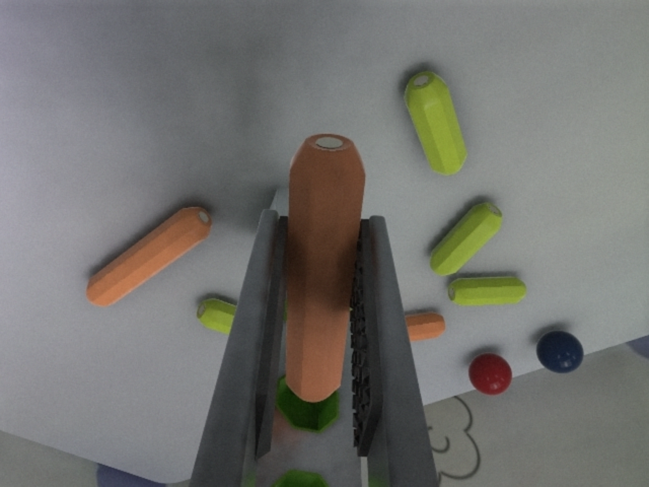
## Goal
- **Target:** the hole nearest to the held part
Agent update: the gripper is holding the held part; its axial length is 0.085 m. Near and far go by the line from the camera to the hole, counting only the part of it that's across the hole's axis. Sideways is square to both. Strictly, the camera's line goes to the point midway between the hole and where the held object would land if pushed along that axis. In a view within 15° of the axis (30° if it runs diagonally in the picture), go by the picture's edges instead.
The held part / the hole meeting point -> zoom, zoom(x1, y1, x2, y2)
zoom(230, 240, 460, 470)
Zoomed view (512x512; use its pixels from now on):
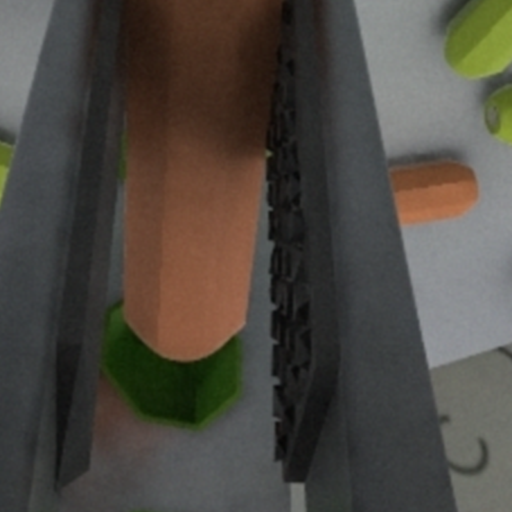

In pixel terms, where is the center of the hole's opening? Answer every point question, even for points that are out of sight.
[173, 352]

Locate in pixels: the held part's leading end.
[182, 329]

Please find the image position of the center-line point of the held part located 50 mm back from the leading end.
[201, 56]

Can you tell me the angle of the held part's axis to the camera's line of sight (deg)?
38°

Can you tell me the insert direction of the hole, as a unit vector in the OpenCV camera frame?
[-0.36, 0.67, 0.64]

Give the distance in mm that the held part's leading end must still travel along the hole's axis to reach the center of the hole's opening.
4.1 mm

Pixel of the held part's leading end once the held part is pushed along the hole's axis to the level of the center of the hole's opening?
[173, 343]

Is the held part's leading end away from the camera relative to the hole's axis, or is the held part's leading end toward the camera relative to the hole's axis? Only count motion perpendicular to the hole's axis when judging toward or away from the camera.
away

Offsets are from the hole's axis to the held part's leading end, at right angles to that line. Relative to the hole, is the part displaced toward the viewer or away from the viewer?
Away from the viewer

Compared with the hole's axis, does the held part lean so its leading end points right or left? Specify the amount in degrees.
right, 20°
